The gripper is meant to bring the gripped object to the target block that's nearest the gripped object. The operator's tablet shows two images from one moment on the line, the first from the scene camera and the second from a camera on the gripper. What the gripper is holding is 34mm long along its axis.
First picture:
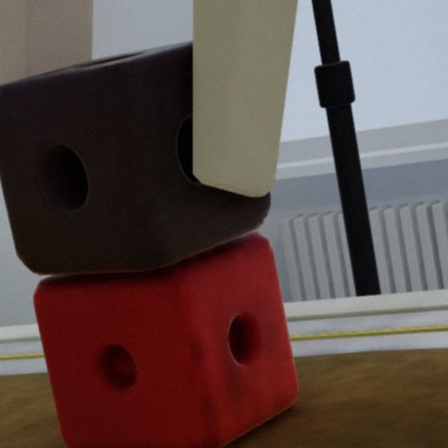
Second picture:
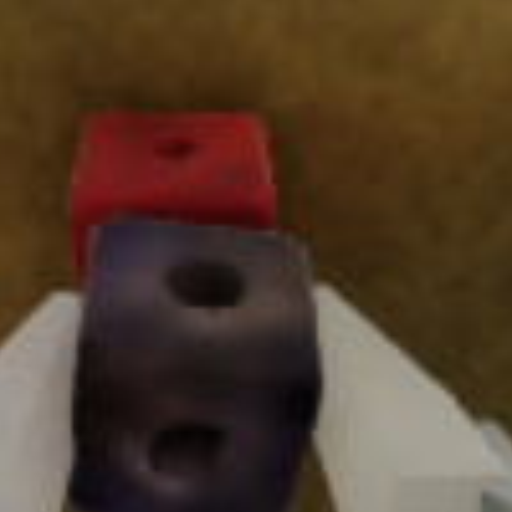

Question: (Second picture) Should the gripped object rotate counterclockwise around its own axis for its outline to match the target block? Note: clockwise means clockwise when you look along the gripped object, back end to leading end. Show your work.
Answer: Across its leading end, its midline runs from (87, 293) to (284, 311)
Matched to the target block, that would run from (87, 304) to (285, 301)
So it's rolled about 8° clockwise
Final answer: Yes
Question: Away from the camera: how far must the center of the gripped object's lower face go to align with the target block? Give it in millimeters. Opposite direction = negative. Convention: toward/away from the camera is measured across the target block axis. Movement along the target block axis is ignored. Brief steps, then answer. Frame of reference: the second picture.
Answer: The second picture: leading end at (187, 302), target block at (174, 282)
The first picture: leading end at (148, 251), target block at (150, 253)
Let g be the gap along the axis, d the offset away from the second picture's camera, and s the offset to the right in the second picture
s ≈ 2.2 mm
In the second picture it looks 3.5 mm out along the axis: 0.56 g + 0.83 d - 0.01 s = 3.5
In the first picture it looks 0.4 mm out along the axis: 0.99 g - 0.11 d - 0.08 s = 0.4
Solving: g = 1.0 mm, d = 3.6 mm
Final answer: -3.6
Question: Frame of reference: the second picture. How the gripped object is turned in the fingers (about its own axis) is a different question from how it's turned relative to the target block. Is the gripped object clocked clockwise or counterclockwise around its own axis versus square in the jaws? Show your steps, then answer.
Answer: Across its leading end, its midline runs from (87, 293) to (284, 311)
Square in the fingers, that would run from (87, 305) to (285, 300)
So it's rolled about 9° clockwise
Final answer: Clockwise
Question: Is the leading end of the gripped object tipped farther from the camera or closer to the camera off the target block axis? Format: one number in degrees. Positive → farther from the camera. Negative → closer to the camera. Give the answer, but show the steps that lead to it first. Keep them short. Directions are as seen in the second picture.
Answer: If it were straight, the gripped object would be seen about 36° from end-on
It's seen about 38° from end-on
Its back end leans 38 - 36 = 2° farther from the camera, so its leading end points closer to the camera
Final answer: -2
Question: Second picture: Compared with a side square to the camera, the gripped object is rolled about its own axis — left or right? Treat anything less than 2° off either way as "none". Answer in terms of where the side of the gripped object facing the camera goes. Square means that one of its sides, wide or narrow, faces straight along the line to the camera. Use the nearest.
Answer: Right
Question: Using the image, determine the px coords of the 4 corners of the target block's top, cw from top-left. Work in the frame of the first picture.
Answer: (28, 279), (129, 242), (271, 228), (174, 266)
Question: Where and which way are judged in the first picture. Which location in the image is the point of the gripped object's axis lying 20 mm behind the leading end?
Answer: (125, 141)
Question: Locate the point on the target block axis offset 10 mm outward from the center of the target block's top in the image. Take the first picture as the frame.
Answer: (140, 199)
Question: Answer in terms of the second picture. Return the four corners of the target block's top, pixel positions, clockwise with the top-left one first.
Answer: (70, 199), (272, 197), (264, 354), (84, 358)
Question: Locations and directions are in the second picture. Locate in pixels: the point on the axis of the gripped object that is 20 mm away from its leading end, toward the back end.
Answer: (189, 383)
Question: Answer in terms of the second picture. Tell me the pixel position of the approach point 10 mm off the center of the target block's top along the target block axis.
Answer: (174, 317)
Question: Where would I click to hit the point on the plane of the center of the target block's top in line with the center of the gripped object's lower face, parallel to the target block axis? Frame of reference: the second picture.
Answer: (187, 299)
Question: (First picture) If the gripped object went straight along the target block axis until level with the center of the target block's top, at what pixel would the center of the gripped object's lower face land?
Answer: (149, 256)
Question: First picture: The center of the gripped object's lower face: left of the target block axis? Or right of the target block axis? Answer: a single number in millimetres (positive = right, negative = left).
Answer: -0.3
